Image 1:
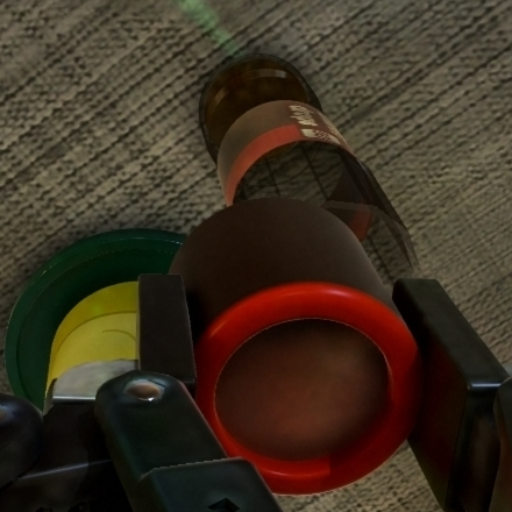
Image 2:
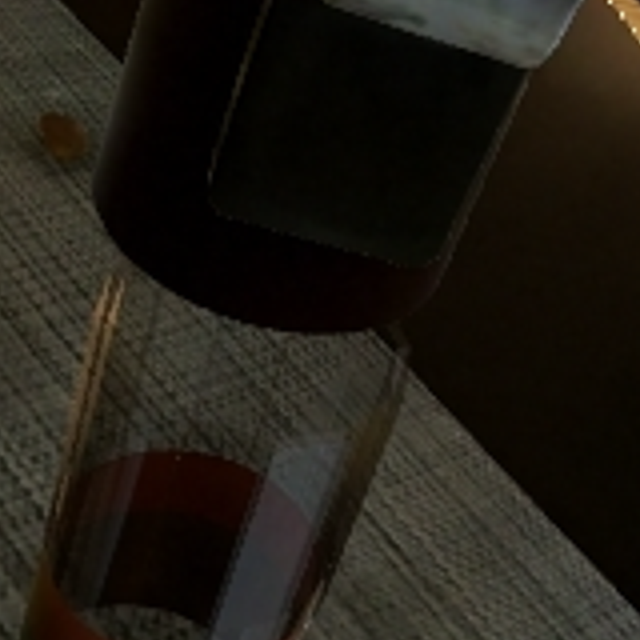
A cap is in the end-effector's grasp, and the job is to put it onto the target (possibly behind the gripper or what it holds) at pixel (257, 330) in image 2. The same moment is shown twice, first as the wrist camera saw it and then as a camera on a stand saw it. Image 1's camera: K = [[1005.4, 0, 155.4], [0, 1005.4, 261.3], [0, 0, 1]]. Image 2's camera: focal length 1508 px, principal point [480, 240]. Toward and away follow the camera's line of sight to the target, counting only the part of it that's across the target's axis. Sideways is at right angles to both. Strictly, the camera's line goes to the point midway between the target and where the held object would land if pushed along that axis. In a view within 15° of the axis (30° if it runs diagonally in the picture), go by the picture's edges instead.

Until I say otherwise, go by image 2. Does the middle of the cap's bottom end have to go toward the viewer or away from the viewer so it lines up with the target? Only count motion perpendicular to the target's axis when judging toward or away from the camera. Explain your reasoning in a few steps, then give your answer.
Image 2: leading end at [273, 215], target at [257, 330]
Image 1: leading end at [268, 293], target at [333, 280]
Let g be the gap along the axis, d the offset away from image 2's camera, and s the offset to the right in image 2
s ≈ -1.9 mm
In image 2 it looks 12.4 mm out along the axis: 0.76 g + 0.65 d + 0.01 s = 12.4
In image 1 it looks -2.2 mm out along the axis: 0.49 g - 0.48 d - 0.73 s = -2.2
Solving: g = 5.3 mm, d = 12.9 mm
So: Toward
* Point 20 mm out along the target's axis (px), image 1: [354, 333]
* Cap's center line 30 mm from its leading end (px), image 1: [291, 378]
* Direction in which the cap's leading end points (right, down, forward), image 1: [-0.02, -0.42, 0.91]
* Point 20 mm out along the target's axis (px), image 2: [304, 178]
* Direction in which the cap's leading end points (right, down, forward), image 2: [-0.33, 0.76, 0.56]
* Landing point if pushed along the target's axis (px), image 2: [262, 252]
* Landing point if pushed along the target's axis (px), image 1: [264, 280]
